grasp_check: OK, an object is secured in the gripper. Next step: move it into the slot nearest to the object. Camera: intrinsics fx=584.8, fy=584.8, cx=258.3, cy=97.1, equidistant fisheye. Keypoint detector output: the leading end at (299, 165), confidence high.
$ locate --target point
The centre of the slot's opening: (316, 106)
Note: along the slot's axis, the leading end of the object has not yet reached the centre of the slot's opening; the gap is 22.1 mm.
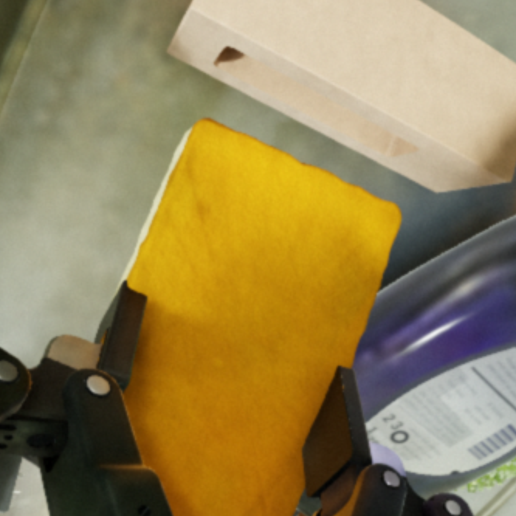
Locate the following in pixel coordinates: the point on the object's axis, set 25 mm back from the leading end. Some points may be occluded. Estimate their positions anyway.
(270, 243)
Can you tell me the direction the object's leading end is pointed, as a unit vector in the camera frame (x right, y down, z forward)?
[0.35, -0.87, 0.34]
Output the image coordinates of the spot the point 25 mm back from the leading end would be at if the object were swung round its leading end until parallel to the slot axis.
(267, 242)
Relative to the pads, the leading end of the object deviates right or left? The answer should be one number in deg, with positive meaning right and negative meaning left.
-1
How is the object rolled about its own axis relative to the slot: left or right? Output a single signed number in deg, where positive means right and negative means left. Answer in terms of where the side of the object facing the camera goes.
2
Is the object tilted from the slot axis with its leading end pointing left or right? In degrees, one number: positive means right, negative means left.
-2
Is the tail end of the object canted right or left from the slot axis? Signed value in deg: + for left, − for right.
-2
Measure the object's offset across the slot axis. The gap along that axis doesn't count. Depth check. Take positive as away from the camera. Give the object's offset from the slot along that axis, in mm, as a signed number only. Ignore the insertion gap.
-7.1
